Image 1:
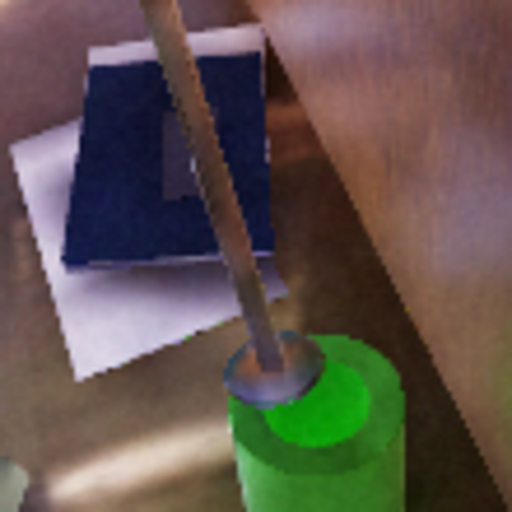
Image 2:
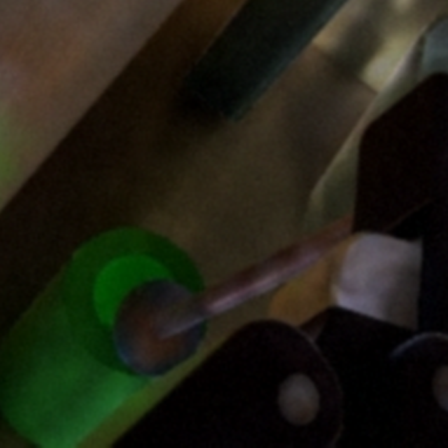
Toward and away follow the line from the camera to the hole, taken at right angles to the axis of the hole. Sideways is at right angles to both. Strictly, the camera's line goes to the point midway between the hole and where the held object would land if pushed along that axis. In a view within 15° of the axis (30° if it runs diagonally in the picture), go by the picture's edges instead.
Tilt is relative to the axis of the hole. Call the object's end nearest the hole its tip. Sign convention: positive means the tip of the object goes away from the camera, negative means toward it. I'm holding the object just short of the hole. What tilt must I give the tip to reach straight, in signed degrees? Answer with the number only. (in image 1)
11
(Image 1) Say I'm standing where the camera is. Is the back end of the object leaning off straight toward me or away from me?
Away
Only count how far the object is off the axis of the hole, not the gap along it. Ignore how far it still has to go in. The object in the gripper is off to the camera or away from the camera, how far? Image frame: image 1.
Away from the camera, 4.5 mm.
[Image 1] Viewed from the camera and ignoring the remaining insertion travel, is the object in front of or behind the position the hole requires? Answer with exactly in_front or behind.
behind
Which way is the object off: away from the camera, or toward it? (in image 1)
away
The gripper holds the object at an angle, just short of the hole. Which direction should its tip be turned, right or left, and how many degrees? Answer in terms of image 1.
Left, 8 degrees
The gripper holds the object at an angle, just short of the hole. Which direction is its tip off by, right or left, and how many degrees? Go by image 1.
Right, 8 degrees
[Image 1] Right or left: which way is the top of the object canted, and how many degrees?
Left, 8 degrees
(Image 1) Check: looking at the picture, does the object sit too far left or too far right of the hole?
Too far left
